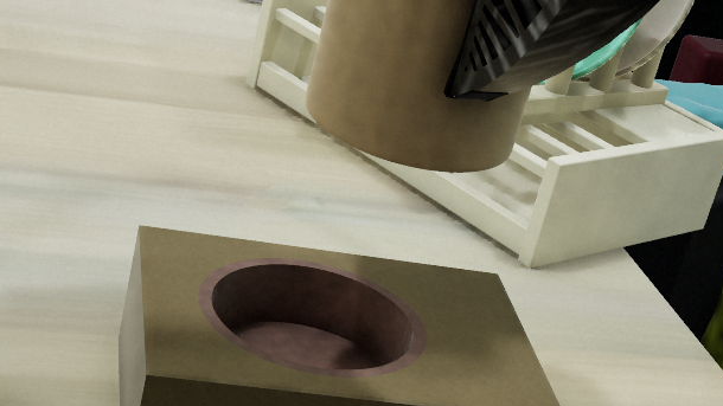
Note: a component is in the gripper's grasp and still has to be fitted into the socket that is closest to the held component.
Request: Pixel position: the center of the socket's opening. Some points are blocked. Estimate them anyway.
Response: (313, 314)
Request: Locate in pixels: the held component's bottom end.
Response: (408, 124)
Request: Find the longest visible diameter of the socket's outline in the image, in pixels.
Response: 206 px
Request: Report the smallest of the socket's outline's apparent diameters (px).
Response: 96 px
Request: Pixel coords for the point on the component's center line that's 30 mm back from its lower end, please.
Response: (436, 22)
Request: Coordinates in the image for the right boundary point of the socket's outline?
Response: (413, 339)
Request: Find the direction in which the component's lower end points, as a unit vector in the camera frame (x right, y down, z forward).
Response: [-0.23, 0.86, 0.45]
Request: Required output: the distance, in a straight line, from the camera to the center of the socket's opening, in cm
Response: 44.8 cm
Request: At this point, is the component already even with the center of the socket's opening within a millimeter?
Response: no
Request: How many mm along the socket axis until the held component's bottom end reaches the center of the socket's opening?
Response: 62 mm
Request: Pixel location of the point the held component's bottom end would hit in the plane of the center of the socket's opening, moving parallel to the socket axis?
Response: (358, 319)
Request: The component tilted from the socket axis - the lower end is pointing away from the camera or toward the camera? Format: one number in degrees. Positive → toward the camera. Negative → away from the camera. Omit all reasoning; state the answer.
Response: -1
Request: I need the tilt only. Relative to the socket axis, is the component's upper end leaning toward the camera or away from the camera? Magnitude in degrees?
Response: toward, 1°
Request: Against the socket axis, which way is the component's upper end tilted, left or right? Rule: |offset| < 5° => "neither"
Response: neither
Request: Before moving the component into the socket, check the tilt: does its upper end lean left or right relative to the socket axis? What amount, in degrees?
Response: right, 1°
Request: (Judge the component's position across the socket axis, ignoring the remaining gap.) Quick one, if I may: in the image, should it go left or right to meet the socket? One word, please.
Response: left
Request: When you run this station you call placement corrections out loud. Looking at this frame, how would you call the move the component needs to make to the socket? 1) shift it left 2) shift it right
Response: 1
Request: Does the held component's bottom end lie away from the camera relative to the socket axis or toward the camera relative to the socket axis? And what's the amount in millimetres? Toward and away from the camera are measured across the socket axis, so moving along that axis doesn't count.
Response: away, 3 mm
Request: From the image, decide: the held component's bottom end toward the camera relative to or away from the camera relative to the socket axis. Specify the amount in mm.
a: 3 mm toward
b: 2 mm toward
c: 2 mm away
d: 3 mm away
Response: d
